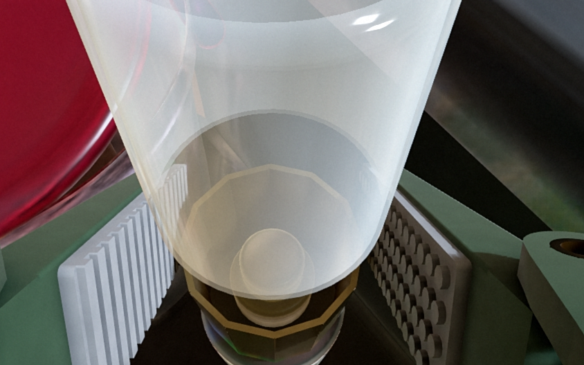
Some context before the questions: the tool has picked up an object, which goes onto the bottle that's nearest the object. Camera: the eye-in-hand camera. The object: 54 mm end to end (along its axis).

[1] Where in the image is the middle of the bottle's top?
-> x=272, y=244
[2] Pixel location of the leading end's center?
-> x=271, y=193
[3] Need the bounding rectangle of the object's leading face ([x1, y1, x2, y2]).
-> [155, 110, 385, 300]
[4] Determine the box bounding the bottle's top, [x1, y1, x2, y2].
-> [180, 165, 362, 336]
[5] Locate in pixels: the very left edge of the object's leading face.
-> x=156, y=194
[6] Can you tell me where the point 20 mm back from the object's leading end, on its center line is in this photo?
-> x=269, y=125
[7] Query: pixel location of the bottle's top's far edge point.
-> x=271, y=164
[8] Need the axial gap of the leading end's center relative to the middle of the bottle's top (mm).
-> 11 mm
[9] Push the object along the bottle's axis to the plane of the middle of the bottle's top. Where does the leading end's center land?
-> x=271, y=214
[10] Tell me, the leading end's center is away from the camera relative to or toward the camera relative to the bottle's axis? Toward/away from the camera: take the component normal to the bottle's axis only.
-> away
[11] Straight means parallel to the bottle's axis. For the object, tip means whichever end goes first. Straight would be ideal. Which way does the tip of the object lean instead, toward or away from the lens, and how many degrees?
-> Toward the lens, 8°
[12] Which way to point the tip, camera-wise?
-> Away from the camera.
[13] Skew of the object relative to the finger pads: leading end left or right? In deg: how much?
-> 0°
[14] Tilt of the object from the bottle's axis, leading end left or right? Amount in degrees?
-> 0°
